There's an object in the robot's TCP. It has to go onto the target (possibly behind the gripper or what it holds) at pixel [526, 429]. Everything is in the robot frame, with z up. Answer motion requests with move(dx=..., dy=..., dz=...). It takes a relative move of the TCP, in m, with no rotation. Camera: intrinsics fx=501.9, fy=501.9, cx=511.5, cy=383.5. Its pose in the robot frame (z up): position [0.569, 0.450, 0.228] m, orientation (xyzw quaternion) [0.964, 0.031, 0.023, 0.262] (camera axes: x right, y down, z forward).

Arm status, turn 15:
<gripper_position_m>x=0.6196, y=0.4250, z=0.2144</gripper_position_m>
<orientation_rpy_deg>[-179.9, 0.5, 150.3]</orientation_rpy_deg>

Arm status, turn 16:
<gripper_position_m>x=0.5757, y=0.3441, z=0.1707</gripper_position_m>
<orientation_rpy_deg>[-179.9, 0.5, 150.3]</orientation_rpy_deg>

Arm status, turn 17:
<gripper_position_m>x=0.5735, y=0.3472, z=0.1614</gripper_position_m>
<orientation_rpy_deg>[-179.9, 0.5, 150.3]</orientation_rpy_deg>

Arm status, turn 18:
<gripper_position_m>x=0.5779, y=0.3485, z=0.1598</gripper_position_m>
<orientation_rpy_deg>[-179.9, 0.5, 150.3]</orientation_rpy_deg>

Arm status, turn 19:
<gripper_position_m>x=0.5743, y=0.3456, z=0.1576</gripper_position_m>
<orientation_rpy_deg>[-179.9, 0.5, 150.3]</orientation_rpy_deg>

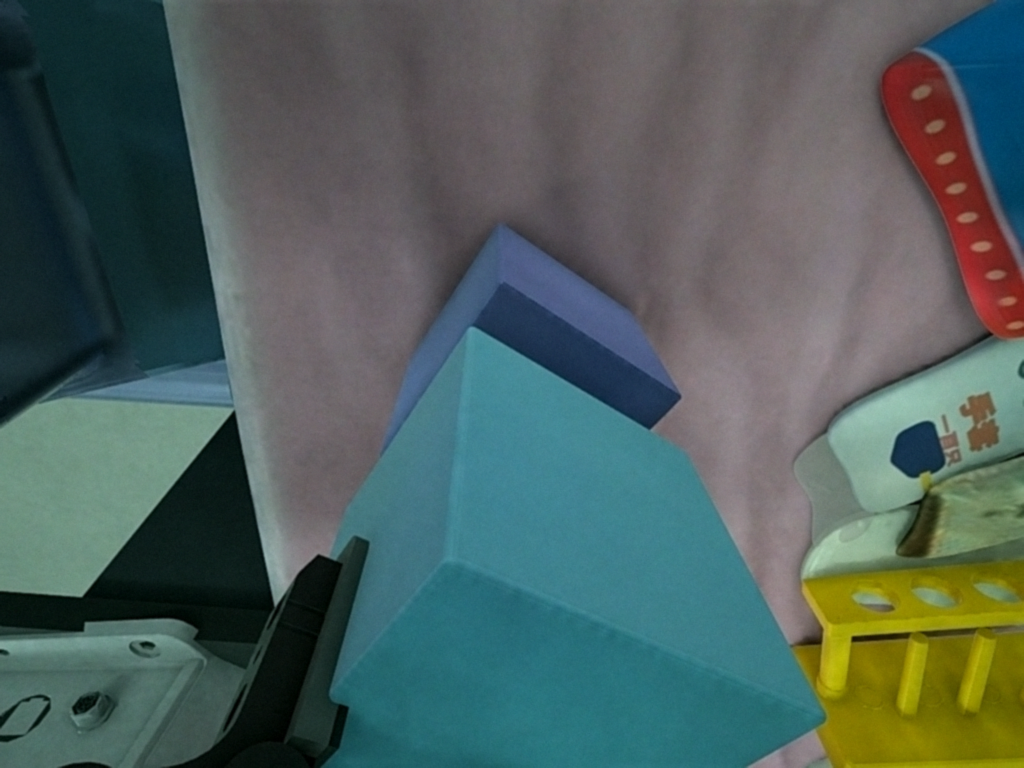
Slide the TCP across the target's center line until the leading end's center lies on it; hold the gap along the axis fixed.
move(dx=0.0048, dy=0.0055, dz=0.0000)

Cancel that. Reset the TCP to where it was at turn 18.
move(dx=0.0036, dy=0.0029, dz=0.0022)

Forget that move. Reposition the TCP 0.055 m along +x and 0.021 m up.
move(dx=0.0550, dy=0.0000, dz=0.0210)
